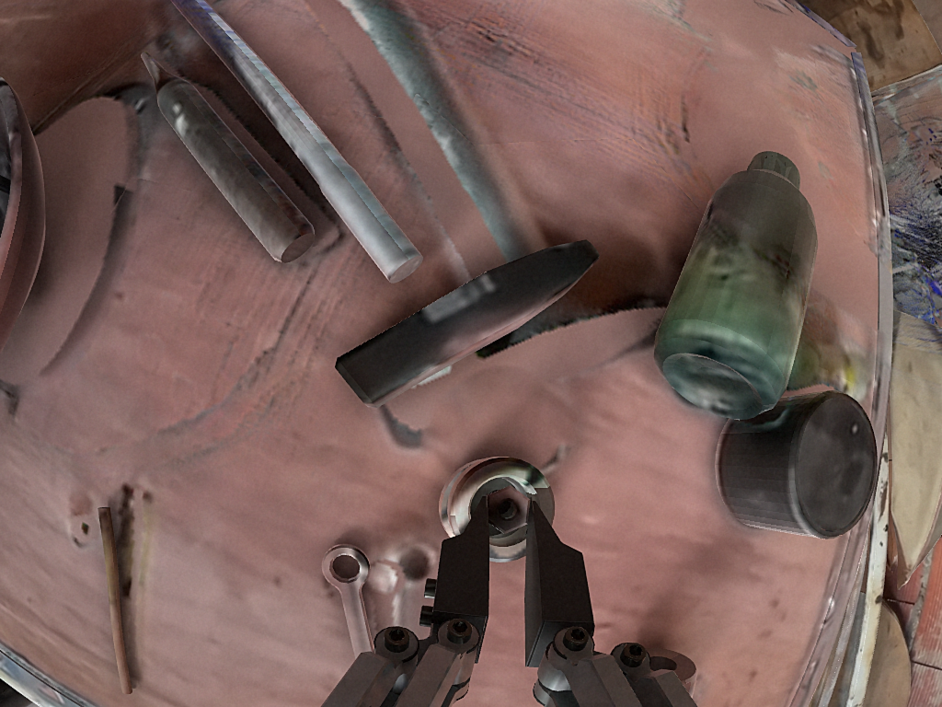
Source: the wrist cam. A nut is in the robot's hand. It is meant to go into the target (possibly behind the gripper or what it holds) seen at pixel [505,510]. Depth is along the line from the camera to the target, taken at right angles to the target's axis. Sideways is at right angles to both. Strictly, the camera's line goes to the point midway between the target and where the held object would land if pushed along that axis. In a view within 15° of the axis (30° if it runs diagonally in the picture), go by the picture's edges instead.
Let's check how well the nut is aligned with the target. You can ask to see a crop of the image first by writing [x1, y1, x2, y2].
[420, 430, 570, 580]
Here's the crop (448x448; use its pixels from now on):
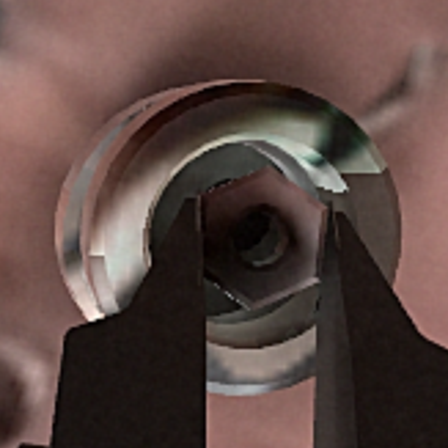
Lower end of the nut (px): (252, 237)
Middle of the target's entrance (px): (253, 241)
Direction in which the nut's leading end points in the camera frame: [-0.03, 0.30, 0.95]
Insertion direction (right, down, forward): [-0.17, 0.18, 0.97]
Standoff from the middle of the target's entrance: 0.4 cm
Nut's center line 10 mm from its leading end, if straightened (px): (274, 249)
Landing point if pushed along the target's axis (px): (243, 232)
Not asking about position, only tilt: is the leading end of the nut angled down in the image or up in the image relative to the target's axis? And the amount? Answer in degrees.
2.1° down
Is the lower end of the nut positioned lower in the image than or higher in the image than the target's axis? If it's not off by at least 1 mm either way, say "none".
none
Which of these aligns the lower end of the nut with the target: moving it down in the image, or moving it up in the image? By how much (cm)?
0.0 cm
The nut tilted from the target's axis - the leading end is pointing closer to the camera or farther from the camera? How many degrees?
10.7° farther
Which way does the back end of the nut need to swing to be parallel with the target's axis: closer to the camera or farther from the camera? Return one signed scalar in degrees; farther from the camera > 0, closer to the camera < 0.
10.7
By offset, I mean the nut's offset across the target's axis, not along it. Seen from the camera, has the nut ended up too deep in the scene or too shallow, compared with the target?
Too shallow
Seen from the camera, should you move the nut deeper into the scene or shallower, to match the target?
Deeper
